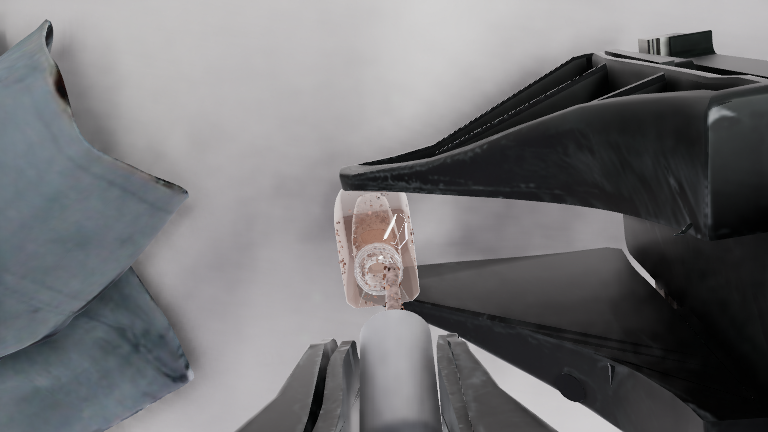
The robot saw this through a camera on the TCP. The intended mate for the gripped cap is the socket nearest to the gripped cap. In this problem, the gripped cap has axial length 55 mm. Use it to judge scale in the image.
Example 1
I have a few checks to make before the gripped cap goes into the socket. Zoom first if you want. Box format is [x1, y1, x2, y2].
[310, 220, 460, 370]
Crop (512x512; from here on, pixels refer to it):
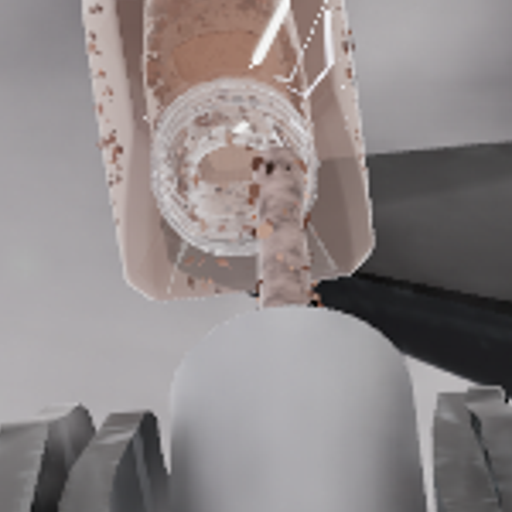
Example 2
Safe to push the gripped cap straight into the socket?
Not yet. Tilt the gripped cap's back end 17° nearer to the camera, pivoting on its leading end. Shift the gripped cap 3.0 mm to the left and 2.6 mm further from the camera. Then guide it straight in.
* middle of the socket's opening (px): [235, 187]
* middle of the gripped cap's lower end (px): [276, 163]
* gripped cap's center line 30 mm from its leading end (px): [294, 460]
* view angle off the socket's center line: 19°
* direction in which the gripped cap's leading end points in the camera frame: [-0.03, -0.52, 0.85]
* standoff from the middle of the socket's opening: 2.9 mm
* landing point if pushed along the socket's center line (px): [275, 150]
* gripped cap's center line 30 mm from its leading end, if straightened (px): [290, 331]
